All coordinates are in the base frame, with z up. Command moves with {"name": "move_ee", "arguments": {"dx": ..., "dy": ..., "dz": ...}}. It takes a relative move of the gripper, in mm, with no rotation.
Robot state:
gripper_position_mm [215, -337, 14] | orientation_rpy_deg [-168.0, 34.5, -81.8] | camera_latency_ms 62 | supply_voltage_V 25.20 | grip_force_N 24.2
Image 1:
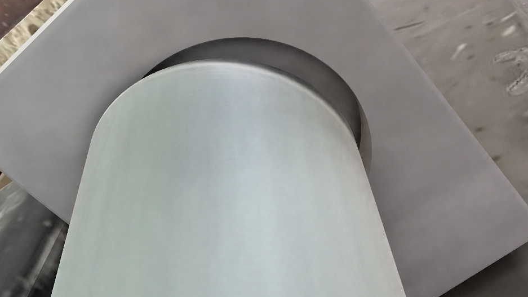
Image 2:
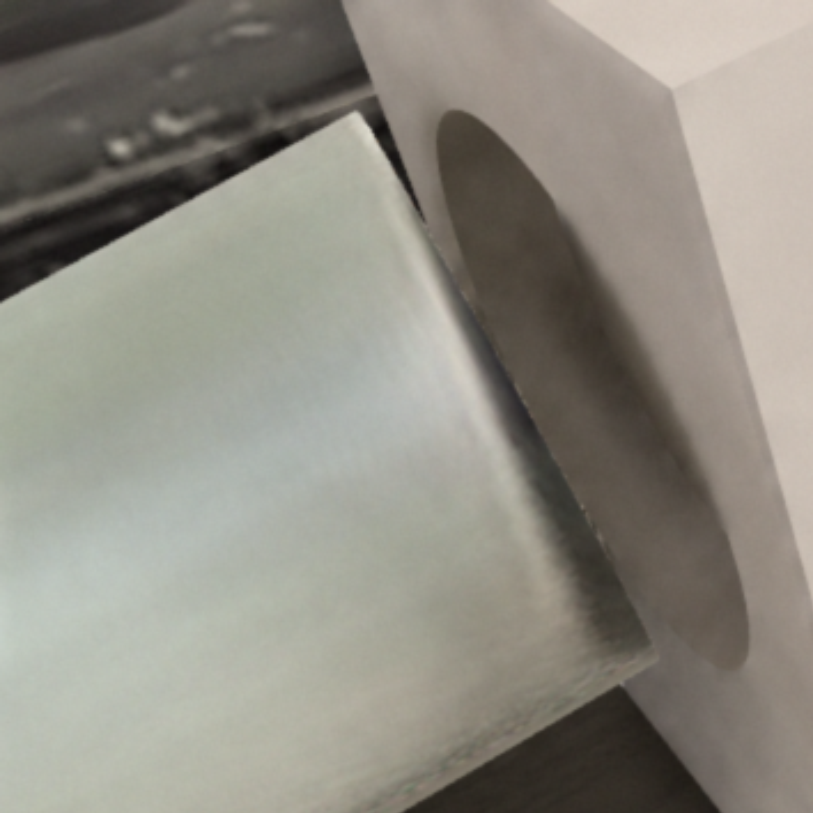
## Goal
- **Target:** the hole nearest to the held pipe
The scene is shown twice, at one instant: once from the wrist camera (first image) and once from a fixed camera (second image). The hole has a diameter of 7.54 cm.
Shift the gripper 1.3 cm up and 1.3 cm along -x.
{"name": "move_ee", "arguments": {"dx": -13, "dy": 0, "dz": 13}}
